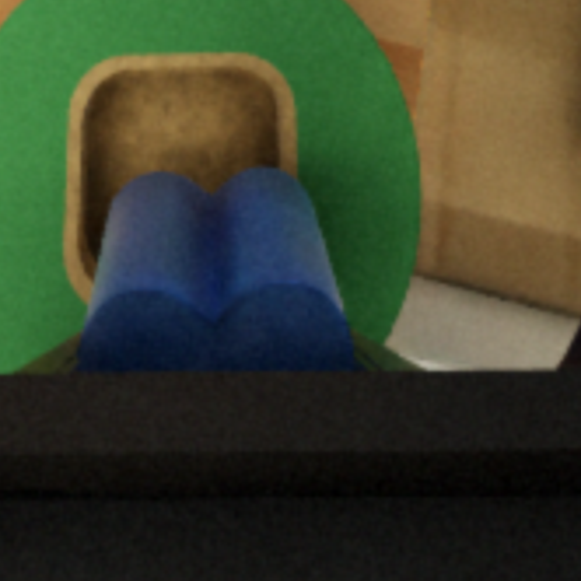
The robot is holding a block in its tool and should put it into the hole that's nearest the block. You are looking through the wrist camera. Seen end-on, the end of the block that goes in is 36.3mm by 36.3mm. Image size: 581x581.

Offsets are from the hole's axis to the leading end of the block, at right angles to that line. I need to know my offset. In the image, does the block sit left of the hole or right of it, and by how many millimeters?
Right of it, 5 mm

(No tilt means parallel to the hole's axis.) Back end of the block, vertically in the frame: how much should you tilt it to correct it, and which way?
9.6°, up

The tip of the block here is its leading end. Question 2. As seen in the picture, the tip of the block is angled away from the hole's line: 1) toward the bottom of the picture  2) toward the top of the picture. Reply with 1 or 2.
2

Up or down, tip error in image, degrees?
Up 9.6°

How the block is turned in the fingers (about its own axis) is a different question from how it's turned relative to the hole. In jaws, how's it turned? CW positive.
-1.5°

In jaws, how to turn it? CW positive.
+1.5°

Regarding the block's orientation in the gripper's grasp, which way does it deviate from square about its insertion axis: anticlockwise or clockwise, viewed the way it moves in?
Anticlockwise

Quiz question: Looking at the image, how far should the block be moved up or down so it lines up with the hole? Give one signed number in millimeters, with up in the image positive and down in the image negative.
+15 mm
